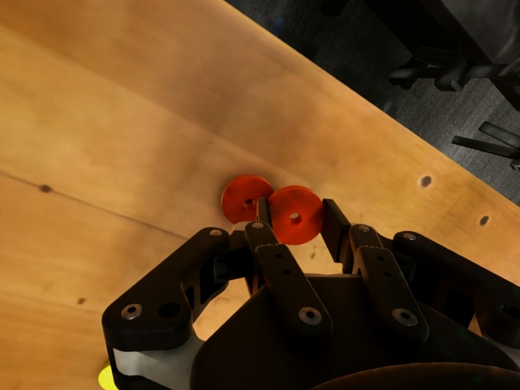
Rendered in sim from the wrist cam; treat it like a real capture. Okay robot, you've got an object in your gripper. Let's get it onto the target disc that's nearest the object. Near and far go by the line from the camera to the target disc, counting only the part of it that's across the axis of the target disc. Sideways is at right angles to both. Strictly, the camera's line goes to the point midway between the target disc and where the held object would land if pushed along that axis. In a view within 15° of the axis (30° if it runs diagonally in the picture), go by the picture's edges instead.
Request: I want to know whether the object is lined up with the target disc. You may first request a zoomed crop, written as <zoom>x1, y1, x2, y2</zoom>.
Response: <zoom>170, 60, 410, 300</zoom>
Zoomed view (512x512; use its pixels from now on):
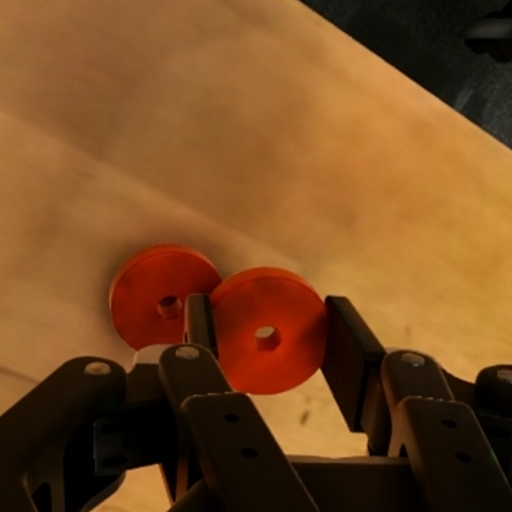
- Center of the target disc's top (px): (170, 307)
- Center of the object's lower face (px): (262, 325)
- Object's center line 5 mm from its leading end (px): (264, 332)
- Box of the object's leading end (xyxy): [199, 265, 325, 380]
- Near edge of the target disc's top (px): (142, 258)
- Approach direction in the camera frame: [-0.18, -0.38, 0.91]
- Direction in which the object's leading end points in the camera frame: [-0.03, -0.36, 0.93]
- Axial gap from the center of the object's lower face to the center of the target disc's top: 18.7 mm
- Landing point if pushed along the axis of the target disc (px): (245, 300)
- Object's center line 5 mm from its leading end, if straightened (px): (267, 333)

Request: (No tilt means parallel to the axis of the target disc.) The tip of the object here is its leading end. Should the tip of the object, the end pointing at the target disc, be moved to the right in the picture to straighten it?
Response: No

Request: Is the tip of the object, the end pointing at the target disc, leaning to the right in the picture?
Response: Yes
